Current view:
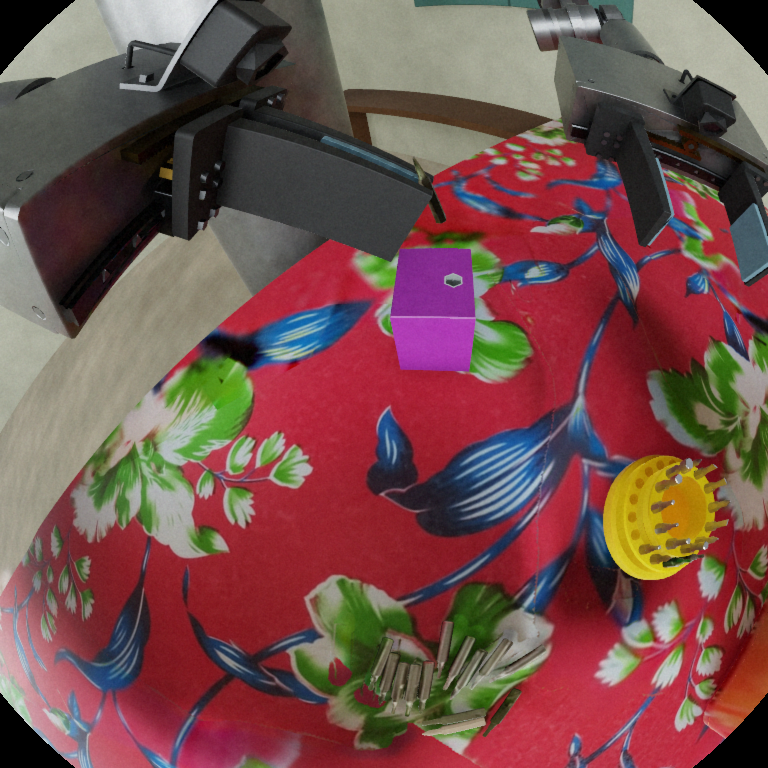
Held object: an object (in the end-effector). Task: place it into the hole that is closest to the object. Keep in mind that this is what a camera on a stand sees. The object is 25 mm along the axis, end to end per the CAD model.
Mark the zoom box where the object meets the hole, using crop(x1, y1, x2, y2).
crop(360, 150, 570, 360)
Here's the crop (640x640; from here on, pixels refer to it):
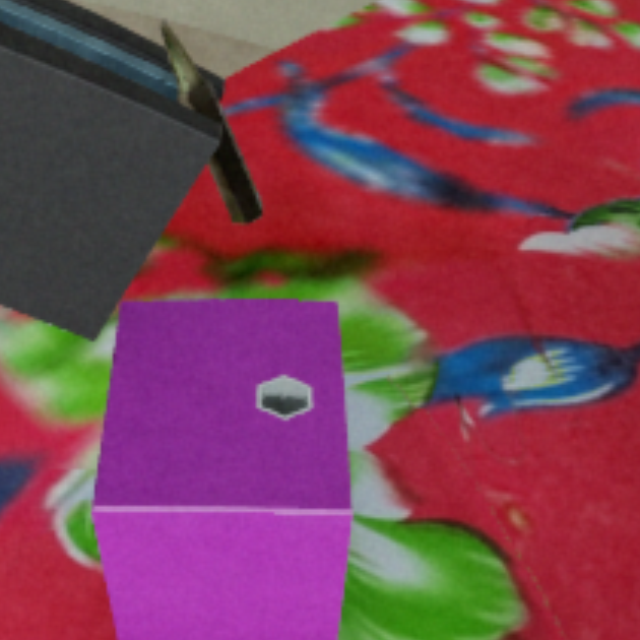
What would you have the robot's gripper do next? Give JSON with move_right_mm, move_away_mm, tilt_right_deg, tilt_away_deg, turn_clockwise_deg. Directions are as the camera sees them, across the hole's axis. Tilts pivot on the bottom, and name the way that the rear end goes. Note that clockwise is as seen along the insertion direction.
{"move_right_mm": 4.0, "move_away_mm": 2.4, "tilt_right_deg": 18, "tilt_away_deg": -6, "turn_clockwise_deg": 0}
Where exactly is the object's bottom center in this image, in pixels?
(249, 216)
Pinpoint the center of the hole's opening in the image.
(284, 396)
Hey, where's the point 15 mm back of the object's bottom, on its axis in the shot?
(199, 103)
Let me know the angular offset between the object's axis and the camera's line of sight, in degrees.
63
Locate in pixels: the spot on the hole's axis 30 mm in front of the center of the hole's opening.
(284, 215)
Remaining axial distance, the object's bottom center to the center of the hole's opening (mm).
31.5 mm
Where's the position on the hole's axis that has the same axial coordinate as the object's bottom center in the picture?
(284, 204)
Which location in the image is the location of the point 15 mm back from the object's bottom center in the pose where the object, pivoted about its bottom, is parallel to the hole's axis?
(243, 102)
